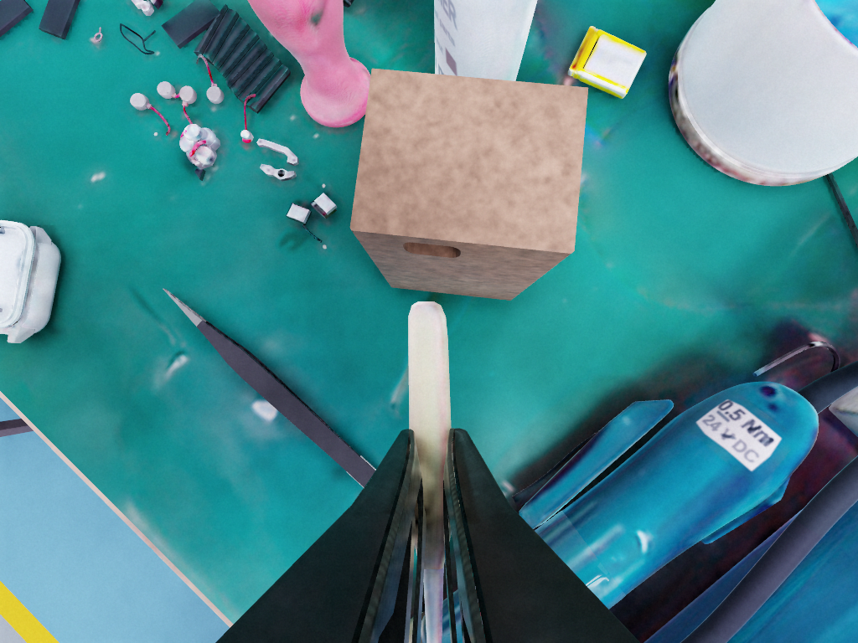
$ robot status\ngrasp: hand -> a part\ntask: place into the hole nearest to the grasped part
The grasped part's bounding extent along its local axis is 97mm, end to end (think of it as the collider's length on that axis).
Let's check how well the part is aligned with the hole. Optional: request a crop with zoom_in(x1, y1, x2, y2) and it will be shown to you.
zoom_in(300, 190, 570, 460)
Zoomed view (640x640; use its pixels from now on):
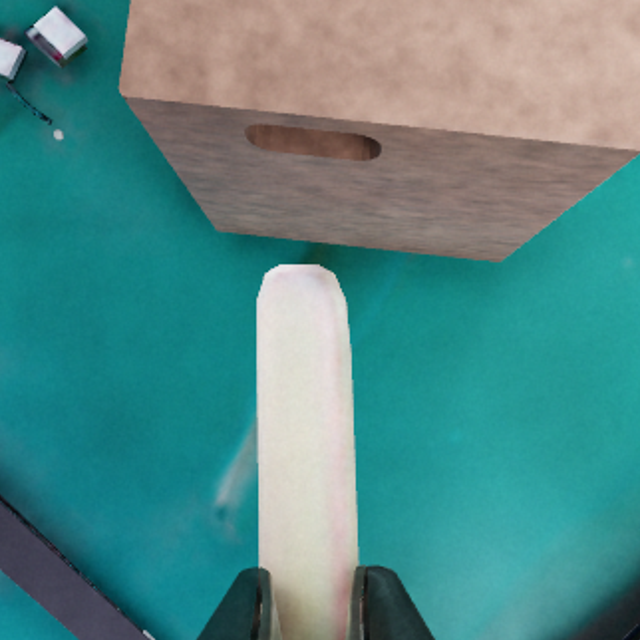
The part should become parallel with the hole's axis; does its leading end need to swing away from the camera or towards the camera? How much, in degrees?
Away, 1°
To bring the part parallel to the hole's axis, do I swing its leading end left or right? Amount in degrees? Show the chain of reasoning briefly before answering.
Leading end at [299, 265]
30 mm back along its center line: [304, 540]
If it were straight, that would be at [267, 539]
The difference has a component of 36.9 px right
At about 9.24 px/mm, that's 36.9 / 9.24 = 4.0 mm
Its rear end leans asin(4.0 / 30) = 8° that way, so its leading end points left
Answer: Right, 8°
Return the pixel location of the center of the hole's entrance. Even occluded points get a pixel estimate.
[313, 143]
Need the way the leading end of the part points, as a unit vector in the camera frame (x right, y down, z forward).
[-0.02, -1.00, 0.07]
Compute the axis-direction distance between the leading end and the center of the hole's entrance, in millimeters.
13.7 mm
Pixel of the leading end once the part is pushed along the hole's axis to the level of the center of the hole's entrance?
[314, 144]
